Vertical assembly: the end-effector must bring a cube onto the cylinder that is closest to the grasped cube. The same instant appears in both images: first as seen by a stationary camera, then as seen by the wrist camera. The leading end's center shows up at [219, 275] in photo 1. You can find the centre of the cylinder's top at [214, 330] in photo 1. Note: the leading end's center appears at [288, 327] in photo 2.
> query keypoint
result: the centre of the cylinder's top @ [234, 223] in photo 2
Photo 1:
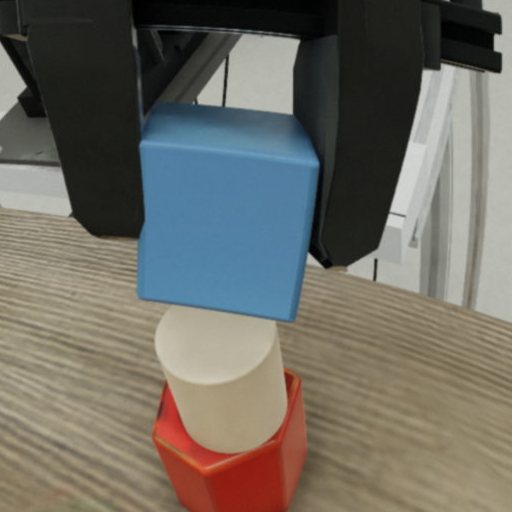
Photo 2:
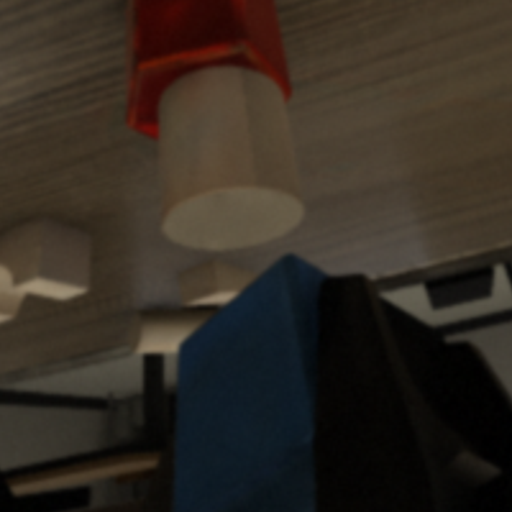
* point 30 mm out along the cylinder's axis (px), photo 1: [182, 230]
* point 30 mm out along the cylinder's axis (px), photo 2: [251, 380]
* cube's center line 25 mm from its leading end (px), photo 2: [313, 471]
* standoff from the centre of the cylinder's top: 22.0 mm
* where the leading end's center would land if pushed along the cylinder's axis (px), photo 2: [272, 217]
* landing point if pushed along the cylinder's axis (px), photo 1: [238, 347]

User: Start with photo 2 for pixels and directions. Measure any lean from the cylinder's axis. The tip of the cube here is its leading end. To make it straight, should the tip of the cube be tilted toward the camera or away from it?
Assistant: The tip should be tilted 23.6° toward the camera.

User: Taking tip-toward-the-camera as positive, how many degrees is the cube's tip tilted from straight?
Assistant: -23.6 degrees

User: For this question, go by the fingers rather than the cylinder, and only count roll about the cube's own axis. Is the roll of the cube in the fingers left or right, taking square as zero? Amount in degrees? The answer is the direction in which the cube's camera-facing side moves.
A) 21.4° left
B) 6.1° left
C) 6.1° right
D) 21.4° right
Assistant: C

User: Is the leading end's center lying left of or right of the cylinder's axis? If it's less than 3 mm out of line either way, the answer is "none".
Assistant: right

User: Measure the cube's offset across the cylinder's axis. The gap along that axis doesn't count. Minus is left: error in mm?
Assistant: 7.7 mm
